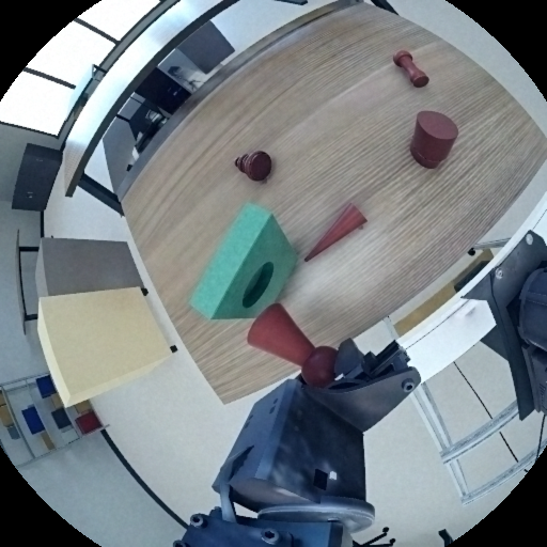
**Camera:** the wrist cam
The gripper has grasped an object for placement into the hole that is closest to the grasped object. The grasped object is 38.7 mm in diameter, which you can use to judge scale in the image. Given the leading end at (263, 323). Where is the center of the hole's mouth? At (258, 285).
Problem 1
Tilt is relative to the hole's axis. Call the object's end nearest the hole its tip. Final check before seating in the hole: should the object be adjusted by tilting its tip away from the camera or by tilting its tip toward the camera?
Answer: It should be adjusted by tilting its tip 7° toward the camera.

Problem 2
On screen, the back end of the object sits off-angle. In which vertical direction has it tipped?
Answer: Down

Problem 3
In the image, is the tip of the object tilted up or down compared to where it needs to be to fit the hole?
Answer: up
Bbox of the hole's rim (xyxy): [242, 261, 273, 308]
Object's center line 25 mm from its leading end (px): (290, 342)
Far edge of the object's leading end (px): (271, 326)
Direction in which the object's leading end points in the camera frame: [-0.77, -0.48, 0.42]
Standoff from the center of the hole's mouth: 17.7 mm
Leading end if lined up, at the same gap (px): (278, 297)
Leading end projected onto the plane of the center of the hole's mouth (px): (244, 310)
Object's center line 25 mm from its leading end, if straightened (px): (292, 341)
